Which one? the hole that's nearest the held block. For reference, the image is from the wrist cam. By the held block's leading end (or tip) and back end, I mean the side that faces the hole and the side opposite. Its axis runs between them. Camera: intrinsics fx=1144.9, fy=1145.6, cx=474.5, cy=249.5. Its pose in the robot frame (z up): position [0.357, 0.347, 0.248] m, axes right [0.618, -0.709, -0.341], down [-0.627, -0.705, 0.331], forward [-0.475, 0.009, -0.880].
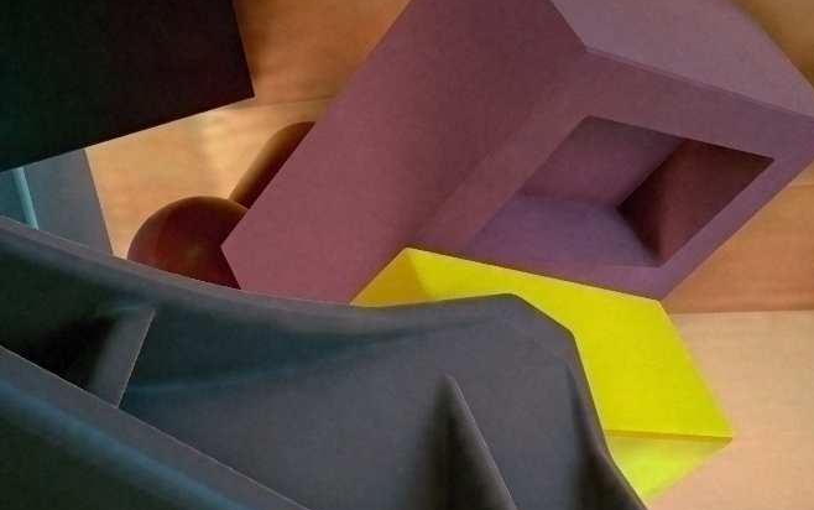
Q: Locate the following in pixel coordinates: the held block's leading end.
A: [487, 328]
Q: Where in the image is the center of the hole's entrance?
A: [629, 203]
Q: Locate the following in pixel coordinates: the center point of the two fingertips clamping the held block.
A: [462, 381]
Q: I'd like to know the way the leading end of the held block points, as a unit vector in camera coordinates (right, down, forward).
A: [-0.37, -0.77, 0.51]
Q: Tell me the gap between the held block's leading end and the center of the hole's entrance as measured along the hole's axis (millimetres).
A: 14.0 mm
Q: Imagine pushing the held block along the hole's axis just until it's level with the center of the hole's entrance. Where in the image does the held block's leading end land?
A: [446, 260]
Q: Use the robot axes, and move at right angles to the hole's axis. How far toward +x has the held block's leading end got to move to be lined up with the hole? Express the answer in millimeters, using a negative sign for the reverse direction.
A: 18.0
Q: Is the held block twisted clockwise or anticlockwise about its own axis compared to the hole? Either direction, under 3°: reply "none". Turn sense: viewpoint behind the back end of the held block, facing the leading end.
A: none
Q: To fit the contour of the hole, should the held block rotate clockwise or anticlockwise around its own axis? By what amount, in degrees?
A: Anticlockwise, 1°
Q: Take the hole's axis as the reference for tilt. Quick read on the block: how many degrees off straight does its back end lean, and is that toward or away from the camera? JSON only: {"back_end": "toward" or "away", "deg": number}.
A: {"back_end": "toward", "deg": 5}
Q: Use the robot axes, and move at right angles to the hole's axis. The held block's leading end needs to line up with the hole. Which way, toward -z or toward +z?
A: -z
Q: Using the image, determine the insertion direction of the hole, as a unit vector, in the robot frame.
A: [-0.02, 0.88, -0.48]
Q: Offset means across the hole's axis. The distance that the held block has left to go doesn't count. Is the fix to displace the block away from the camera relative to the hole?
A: Yes
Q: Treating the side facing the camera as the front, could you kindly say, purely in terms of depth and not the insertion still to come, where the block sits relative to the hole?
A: In front of it
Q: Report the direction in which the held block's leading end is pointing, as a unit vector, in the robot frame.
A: [0.01, 0.81, -0.58]
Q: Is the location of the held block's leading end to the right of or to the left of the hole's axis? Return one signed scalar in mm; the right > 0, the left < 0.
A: -31.2
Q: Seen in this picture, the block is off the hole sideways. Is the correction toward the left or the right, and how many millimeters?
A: Toward the right, 31.2 mm
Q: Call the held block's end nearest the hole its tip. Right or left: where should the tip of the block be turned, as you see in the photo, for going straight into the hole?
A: left
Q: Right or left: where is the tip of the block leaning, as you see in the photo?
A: right
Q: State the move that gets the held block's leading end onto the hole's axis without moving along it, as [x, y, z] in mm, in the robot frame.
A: [18.0, -15.6, -29.3]
